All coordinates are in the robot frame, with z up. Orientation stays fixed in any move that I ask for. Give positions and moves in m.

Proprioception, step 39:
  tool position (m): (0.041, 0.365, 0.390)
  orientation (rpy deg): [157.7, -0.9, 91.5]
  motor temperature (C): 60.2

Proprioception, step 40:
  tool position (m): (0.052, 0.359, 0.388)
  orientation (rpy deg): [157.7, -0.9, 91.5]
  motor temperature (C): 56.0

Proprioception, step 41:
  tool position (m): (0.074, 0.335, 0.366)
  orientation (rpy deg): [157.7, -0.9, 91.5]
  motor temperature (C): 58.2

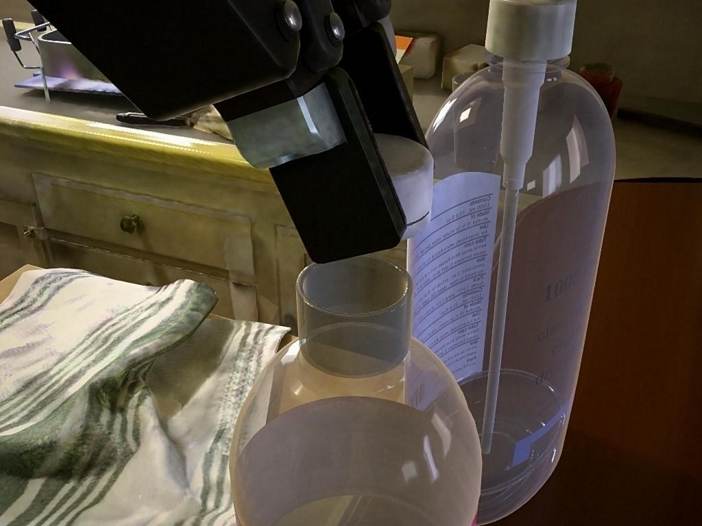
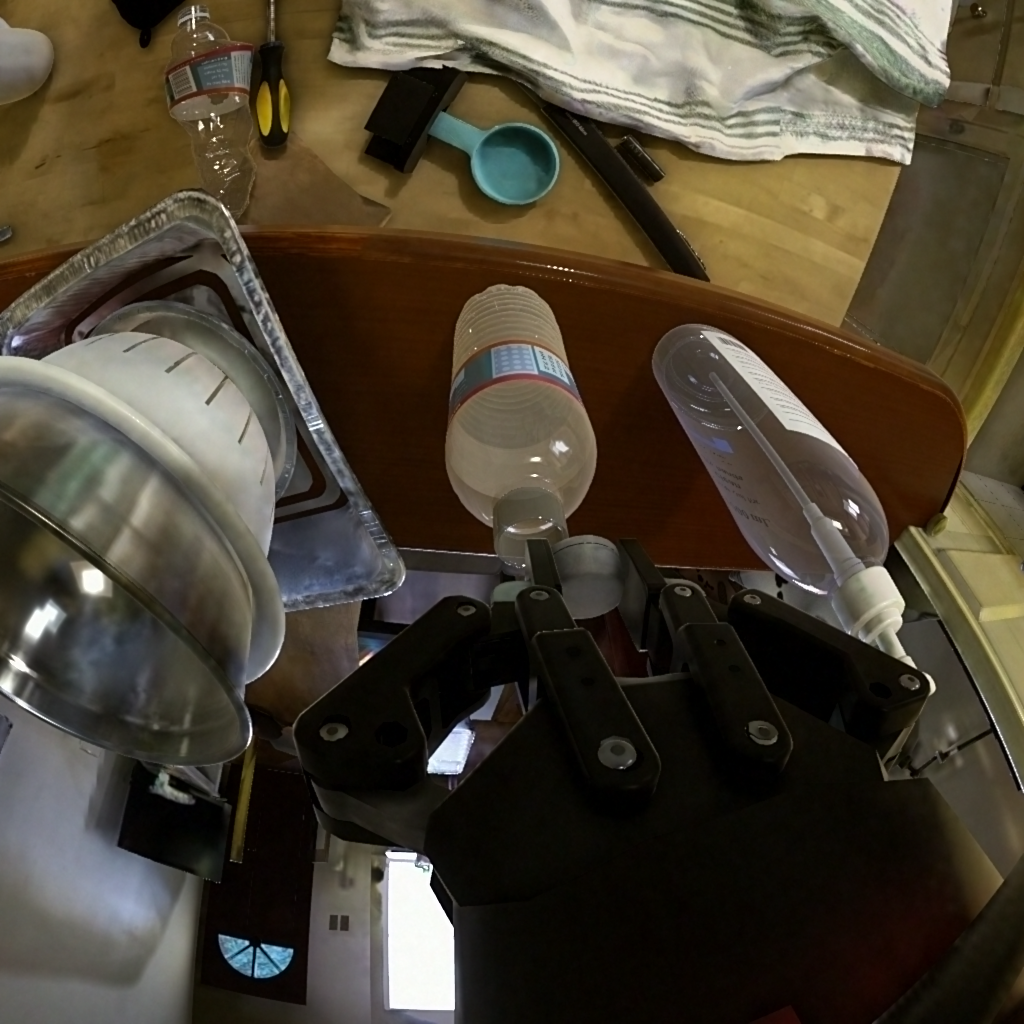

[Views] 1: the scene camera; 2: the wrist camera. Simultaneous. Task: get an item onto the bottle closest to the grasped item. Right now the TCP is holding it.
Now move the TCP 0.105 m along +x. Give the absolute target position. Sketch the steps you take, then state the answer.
Now at (0.074, 0.335, 0.366)
Move by (0.105, 0.000, 0.000)
x: 0.074 + 0.105 = 0.179
y: 0.335 + 0.000 = 0.335
z: 0.366 + 0.000 = 0.366
Answer: (0.179, 0.335, 0.366)
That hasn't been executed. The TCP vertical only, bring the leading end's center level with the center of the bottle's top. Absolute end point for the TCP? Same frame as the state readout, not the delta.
(0.074, 0.335, 0.358)
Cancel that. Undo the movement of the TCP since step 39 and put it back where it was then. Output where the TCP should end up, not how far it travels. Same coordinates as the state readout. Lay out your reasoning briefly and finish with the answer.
Now at (0.074, 0.335, 0.366)
Move by (-0.033, 0.030, 0.024)
x: 0.074 - 0.033 = 0.041
y: 0.335 + 0.030 = 0.365
z: 0.366 + 0.024 = 0.390
Answer: (0.041, 0.365, 0.390)
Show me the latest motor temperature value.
58.2 C
